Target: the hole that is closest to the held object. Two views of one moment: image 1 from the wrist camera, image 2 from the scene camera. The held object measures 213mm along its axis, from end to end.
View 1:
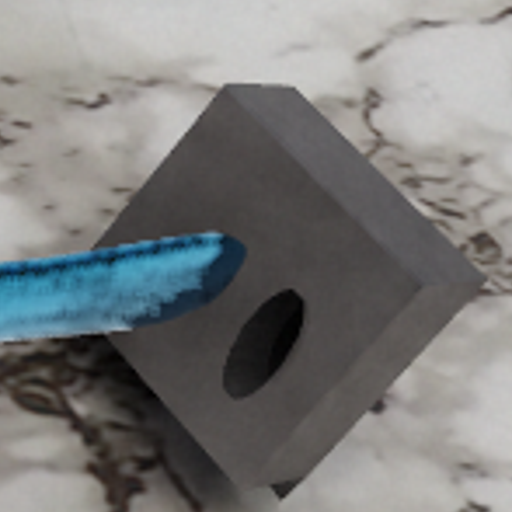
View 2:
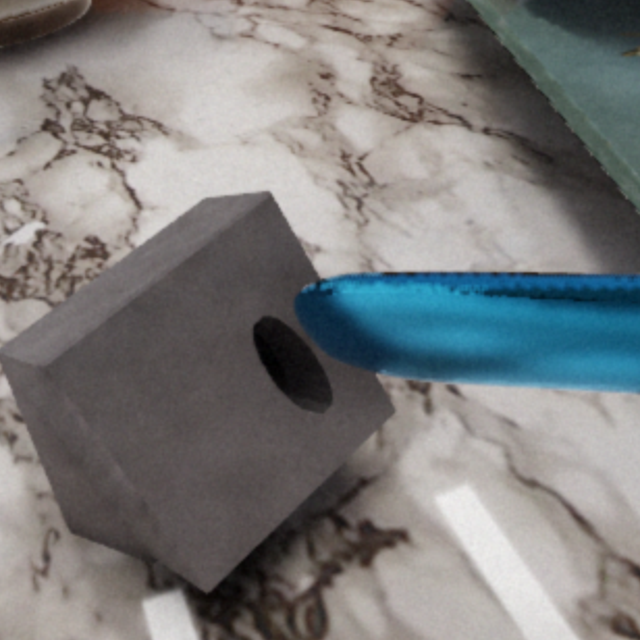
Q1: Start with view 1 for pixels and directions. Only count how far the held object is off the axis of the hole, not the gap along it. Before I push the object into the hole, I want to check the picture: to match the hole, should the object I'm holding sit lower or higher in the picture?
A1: lower

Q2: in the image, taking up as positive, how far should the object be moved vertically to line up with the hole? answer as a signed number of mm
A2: -8.2 mm

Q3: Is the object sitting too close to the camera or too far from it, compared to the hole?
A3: Too close
